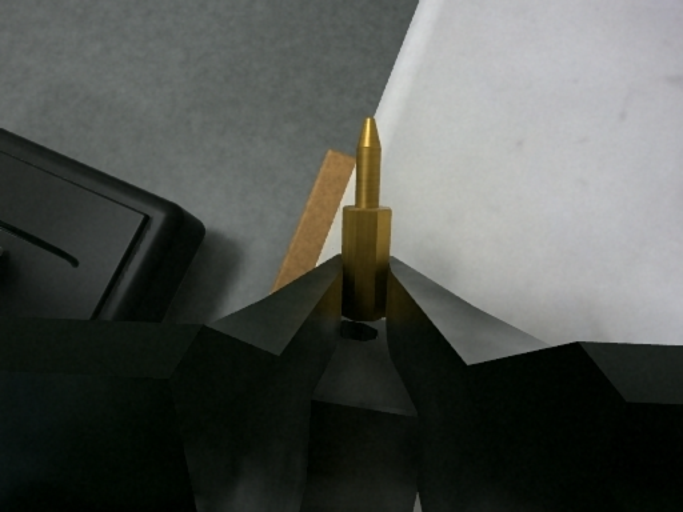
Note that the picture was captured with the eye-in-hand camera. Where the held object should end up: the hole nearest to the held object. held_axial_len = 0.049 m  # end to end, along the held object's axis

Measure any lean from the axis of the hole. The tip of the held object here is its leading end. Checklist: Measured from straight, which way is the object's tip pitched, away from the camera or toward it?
The tip is pitched 3° away from the camera.
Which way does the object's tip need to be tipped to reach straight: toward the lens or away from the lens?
Toward the lens, by 3°.
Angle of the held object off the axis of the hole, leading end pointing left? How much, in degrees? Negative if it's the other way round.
-7
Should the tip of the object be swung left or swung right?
It should be swung left.
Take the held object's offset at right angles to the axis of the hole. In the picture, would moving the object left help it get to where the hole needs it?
Yes
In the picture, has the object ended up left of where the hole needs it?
No
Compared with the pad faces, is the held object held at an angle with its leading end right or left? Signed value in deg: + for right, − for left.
0
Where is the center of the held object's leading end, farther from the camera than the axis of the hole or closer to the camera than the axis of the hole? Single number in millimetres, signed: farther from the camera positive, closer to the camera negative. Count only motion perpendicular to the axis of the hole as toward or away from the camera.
-0.3
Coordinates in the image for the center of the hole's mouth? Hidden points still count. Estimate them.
(354, 330)
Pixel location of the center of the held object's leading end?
(363, 313)
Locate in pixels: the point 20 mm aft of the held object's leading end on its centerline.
(365, 238)
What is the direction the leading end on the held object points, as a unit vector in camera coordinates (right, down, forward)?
[-0.02, 0.97, 0.23]
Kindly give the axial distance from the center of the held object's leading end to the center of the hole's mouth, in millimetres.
5.2
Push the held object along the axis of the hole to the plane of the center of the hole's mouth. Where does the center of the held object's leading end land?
(360, 331)
